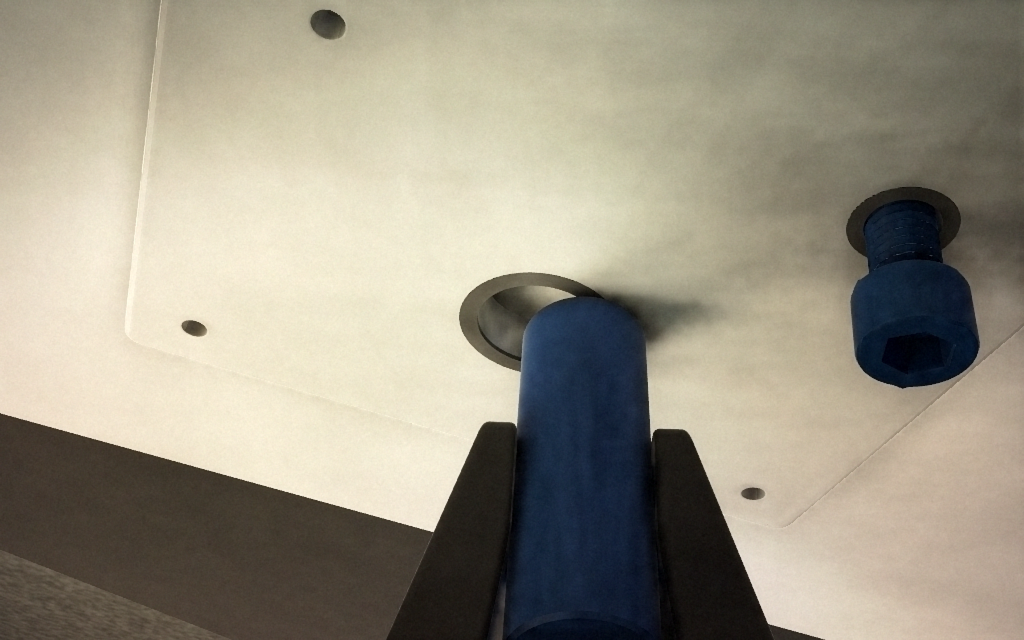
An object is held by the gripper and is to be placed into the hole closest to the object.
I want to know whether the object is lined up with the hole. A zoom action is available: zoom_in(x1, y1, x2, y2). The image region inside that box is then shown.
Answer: zoom_in(404, 20, 1024, 640)
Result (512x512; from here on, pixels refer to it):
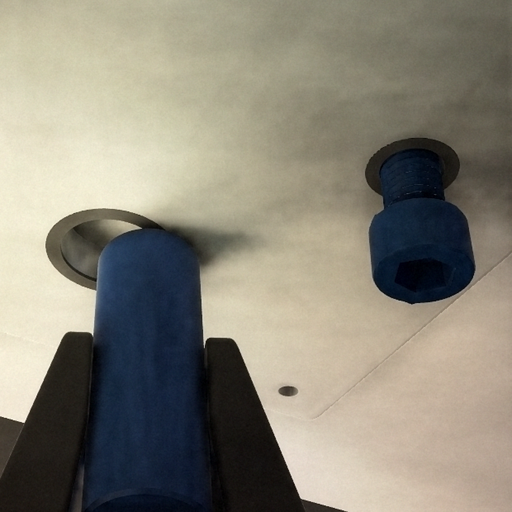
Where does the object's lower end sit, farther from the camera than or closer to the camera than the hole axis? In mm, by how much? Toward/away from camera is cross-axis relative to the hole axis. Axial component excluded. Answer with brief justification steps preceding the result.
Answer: Leading end at [148, 265], hole at [111, 253]
Gap along the axis ≈ 2.6 mm
Pushed straight in, it lands at [149, 252]
Its miss has a component of 5.2 px closer to the camera
Scale that way ≈ 3.8 px/mm
Offset = 5.2 / 3.8 = 1.4 mm
=> 1.4 mm closer
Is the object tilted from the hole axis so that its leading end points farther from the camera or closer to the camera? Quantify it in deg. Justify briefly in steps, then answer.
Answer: Leading end at [148, 265]
30 mm back along its center line: [147, 409]
If it were straight, that would be at [131, 429]
The difference has a component of 18.6 px closer to the camera
At about 3.5 px/mm, that's 18.6 / 3.5 = 5.3 mm
Its back end leans asin(5.3 / 30) = 10° that way, so its leading end points farther from the camera
=> 10° farther
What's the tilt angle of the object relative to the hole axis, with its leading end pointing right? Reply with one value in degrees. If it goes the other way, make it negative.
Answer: -3
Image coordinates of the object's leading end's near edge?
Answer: [153, 226]
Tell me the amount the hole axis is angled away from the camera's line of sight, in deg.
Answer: 51
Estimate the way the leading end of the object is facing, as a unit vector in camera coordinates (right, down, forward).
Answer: [0.05, -0.65, 0.76]
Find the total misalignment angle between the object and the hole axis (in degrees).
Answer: 11
